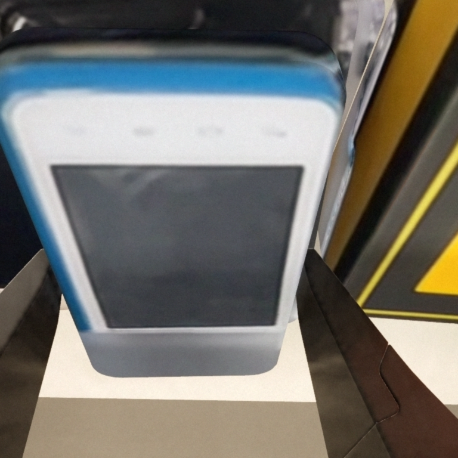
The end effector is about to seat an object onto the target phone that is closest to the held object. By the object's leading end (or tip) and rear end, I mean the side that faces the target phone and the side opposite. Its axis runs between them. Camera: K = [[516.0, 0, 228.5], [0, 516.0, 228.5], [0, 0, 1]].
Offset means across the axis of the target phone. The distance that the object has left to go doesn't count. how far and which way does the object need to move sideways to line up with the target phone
3.4 mm right
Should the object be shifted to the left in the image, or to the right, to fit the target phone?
It should be shifted to the right.
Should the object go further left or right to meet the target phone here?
right
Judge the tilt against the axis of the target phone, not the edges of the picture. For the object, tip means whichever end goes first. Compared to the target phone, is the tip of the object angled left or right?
Left.
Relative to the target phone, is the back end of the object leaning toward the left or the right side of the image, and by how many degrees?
Toward the right side, 2 degrees
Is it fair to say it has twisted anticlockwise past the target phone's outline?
No
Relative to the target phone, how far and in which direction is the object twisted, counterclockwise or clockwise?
It's twisted 3° clockwise.
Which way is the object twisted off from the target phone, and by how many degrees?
Clockwise, 3°
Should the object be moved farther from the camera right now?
Yes
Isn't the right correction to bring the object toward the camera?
No
